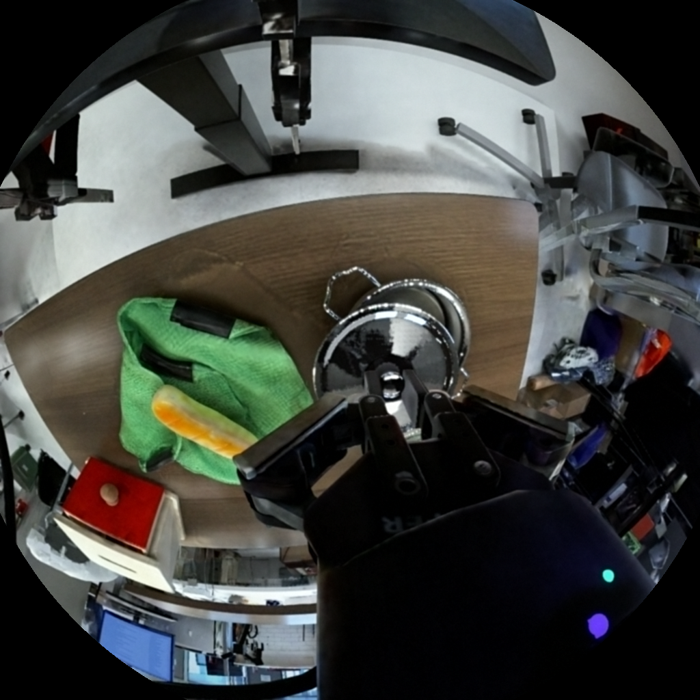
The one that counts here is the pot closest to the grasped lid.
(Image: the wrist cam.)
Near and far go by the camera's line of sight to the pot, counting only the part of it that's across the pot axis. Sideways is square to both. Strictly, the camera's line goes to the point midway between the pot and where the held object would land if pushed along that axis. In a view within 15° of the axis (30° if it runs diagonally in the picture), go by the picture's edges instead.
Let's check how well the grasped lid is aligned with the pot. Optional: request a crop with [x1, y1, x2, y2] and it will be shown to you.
[170, 190, 480, 500]
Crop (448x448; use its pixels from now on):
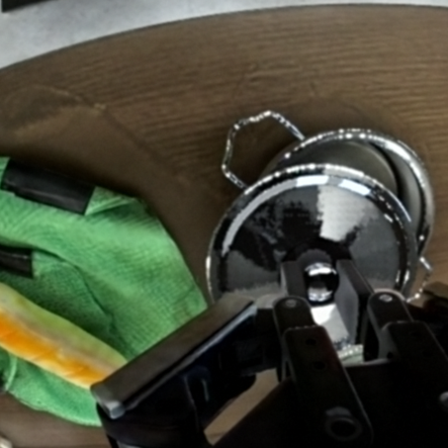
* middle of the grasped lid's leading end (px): (315, 271)
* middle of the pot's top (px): (348, 232)
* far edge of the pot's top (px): (387, 296)
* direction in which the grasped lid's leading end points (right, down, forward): [-0.02, -0.30, 0.95]
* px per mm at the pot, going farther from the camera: 1.7
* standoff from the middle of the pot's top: 12.6 mm
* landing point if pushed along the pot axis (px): (308, 258)
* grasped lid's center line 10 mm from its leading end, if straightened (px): (322, 283)
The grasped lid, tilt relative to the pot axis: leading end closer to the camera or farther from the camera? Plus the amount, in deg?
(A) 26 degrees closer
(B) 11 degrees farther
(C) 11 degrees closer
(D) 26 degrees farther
B
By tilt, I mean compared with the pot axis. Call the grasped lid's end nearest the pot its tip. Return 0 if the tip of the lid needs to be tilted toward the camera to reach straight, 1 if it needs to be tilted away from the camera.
0
